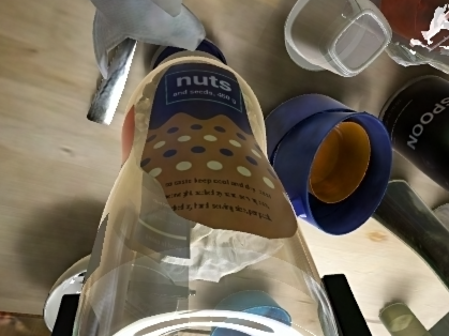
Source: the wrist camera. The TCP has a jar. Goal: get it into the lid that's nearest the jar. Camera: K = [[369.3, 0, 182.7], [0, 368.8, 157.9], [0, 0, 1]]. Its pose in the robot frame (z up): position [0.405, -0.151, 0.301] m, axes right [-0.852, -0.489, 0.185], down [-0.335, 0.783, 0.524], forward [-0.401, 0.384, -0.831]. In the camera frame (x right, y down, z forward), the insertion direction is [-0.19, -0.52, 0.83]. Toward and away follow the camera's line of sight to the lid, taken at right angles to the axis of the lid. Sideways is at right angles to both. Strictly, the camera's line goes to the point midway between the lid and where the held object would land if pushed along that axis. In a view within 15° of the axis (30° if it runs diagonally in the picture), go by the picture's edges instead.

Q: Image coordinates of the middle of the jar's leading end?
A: (191, 91)
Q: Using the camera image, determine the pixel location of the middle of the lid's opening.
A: (190, 77)
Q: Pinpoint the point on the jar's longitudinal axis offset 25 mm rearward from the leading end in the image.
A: (191, 106)
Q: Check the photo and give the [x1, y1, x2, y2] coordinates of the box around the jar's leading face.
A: [149, 49, 233, 128]
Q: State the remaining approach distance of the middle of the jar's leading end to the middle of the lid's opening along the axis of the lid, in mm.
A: 48.1 mm
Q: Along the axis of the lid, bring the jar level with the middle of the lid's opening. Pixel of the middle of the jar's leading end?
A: (179, 69)
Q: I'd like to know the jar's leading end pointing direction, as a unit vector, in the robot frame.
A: [-0.15, -0.12, -0.98]
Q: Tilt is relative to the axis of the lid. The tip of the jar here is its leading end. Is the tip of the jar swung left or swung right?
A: It's swung right.
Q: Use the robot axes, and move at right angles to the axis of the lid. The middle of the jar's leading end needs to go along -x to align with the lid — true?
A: Yes
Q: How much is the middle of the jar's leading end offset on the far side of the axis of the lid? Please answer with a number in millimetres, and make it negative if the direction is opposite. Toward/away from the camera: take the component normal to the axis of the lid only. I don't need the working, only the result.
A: -10.9
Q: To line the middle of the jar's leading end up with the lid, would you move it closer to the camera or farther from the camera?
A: Farther
